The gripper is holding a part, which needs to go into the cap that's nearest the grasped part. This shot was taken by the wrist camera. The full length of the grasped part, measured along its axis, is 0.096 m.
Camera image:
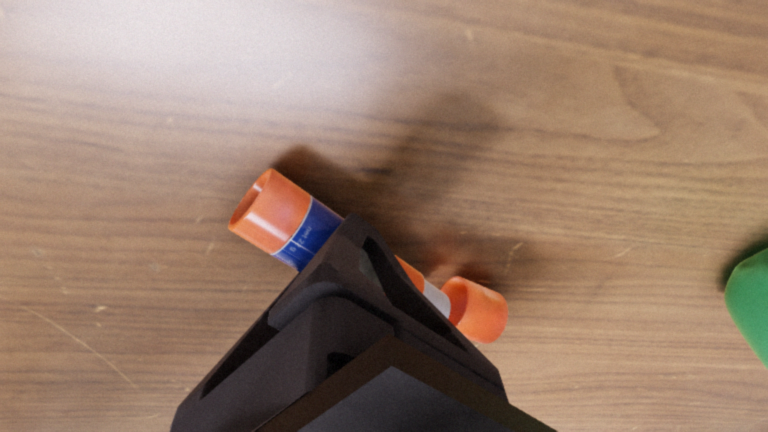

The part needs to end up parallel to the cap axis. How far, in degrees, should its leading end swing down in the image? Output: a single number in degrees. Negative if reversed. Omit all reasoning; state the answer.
-11.3
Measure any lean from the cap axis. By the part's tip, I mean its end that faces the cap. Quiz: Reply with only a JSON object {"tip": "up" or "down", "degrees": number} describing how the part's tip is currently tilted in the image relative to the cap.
{"tip": "down", "degrees": 11.3}
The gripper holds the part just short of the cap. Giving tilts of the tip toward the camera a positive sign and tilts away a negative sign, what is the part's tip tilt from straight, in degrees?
-6.1°
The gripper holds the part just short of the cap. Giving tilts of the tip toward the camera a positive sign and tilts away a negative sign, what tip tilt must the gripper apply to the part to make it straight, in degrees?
+6.1°
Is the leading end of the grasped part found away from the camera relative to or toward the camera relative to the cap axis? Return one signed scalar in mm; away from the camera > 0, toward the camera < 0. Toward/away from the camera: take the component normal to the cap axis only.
-5
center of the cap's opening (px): (450, 303)
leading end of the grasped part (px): (430, 315)
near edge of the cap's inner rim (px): (465, 308)
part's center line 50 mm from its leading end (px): (347, 261)
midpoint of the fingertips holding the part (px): (342, 245)
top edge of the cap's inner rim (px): (458, 278)
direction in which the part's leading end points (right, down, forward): [0.72, 0.54, 0.42]
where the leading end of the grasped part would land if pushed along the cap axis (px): (449, 322)
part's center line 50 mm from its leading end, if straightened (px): (332, 281)
